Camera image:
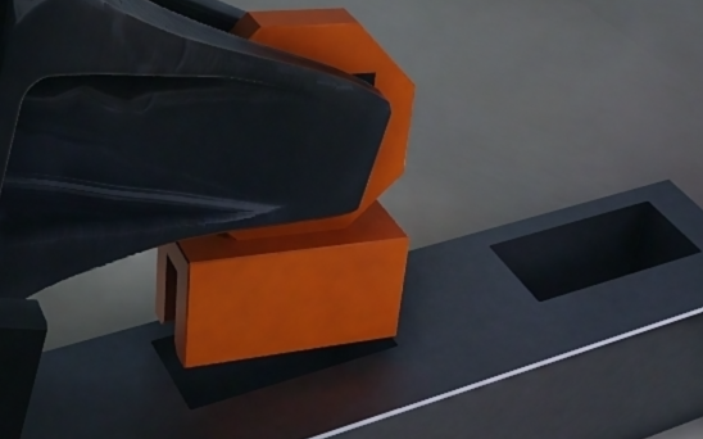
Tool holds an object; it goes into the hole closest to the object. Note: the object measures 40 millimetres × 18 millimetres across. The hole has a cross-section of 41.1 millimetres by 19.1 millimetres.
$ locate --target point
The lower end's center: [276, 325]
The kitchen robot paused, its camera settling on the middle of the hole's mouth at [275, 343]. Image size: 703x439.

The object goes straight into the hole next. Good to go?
No. Tilt the object's back end 2° left and 9° to the near side, pivoting on its lower end. Turn it 5° counterclockwise, as seen from its back end. Then push it straight in.

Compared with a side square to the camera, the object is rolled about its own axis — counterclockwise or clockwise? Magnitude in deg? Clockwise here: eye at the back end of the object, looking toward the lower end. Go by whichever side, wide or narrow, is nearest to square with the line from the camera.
Counterclockwise, 23°

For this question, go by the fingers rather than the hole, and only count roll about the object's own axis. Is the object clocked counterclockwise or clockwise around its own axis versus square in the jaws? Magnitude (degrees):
0°

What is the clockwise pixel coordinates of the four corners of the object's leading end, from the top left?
[154, 313], [358, 286], [396, 336], [183, 369]

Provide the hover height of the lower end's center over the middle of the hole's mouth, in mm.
4.6 mm

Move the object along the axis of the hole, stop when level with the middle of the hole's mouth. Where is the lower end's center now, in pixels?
[275, 343]

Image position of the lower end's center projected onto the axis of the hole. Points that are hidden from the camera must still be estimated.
[276, 325]
